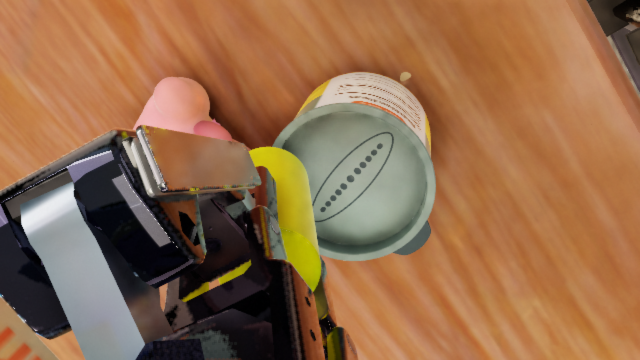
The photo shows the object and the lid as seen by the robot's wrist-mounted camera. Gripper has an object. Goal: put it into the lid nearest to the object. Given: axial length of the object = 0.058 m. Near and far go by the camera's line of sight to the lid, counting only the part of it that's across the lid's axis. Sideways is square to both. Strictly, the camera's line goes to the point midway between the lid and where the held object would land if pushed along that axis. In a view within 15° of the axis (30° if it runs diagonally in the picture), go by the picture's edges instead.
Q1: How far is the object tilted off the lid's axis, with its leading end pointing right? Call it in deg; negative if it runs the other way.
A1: -13
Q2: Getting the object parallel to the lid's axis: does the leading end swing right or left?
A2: Right
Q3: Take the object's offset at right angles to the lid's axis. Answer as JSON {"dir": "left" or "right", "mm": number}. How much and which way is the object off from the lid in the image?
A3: {"dir": "left", "mm": 28}
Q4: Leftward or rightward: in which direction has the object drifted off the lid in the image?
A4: Leftward
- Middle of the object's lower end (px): [268, 183]
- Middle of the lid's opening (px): [348, 186]
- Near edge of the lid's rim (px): [379, 119]
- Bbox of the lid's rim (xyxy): [273, 112, 426, 254]
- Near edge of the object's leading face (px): [282, 148]
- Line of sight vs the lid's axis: 25°
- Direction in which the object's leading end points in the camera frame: [-0.08, -0.42, 0.90]
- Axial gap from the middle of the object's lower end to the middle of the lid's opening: 12 mm
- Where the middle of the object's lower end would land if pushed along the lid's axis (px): [275, 171]
